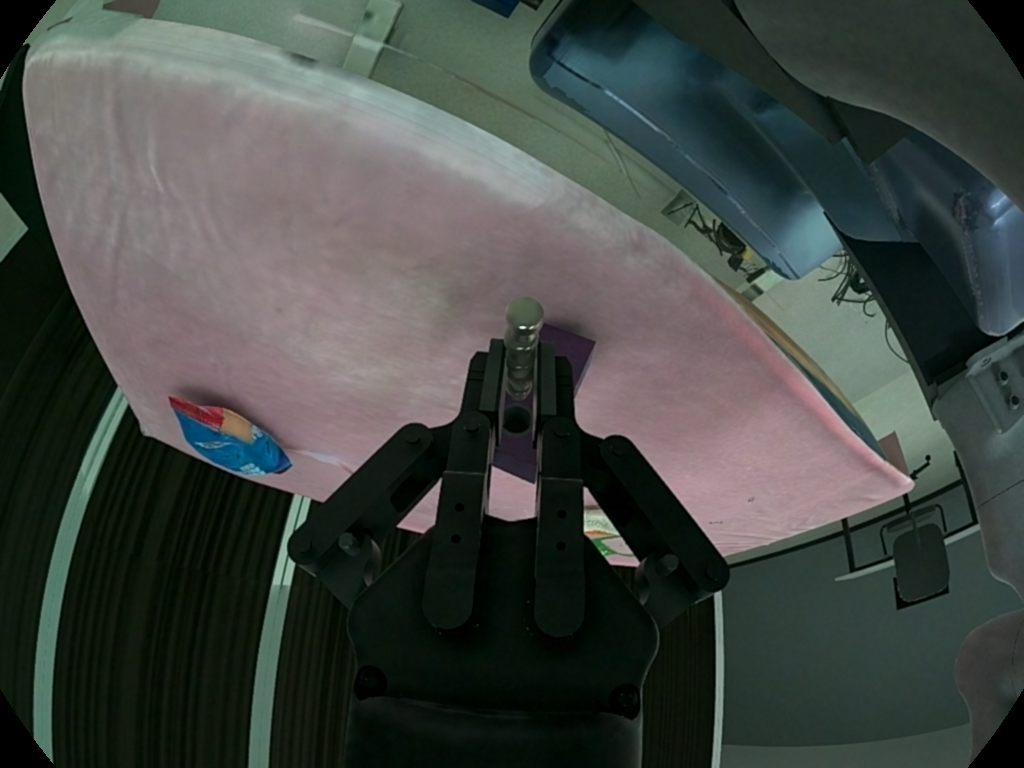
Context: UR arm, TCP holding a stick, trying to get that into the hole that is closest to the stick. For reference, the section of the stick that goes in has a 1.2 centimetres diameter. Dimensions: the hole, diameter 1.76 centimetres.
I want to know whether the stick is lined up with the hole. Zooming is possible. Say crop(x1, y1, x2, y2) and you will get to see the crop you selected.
crop(450, 310, 650, 510)
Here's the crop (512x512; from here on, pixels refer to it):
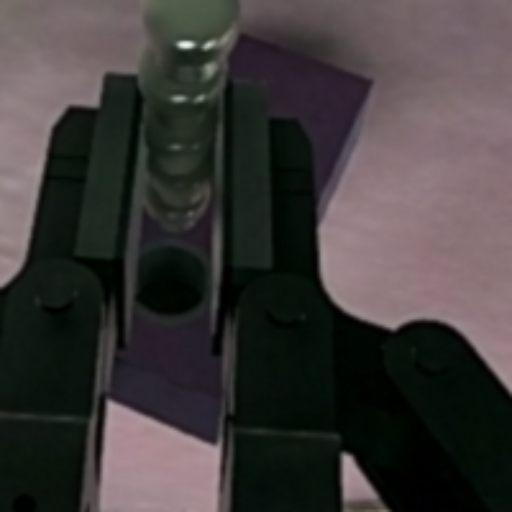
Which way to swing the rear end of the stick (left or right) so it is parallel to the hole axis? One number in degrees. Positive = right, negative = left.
0
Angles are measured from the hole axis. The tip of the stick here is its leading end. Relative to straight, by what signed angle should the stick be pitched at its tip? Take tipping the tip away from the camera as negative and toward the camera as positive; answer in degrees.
+16°
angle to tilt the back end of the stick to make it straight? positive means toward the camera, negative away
-16°
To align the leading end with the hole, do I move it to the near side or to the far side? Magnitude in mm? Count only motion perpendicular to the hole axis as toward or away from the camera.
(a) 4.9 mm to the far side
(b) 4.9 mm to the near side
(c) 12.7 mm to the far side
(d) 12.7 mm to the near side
a
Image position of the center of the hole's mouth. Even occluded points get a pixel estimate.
(169, 280)
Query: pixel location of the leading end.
(175, 213)
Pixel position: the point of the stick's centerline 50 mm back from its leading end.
(178, 113)
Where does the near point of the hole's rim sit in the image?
(167, 315)
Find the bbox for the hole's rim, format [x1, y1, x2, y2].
[129, 246, 209, 315]
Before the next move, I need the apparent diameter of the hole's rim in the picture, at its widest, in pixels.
79 px
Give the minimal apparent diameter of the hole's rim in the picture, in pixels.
69 px
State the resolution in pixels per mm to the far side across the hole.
3.9
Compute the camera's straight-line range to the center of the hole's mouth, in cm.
23.4 cm
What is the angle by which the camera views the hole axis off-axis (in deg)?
29 degrees
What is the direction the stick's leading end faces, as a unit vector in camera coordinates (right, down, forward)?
[0.01, 0.31, 0.95]
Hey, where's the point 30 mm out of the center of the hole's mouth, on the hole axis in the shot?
(172, 206)
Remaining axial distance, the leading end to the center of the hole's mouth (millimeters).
35.2 mm
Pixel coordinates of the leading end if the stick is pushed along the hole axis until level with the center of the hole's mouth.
(171, 299)
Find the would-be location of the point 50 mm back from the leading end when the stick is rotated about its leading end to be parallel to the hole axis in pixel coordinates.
(183, 35)
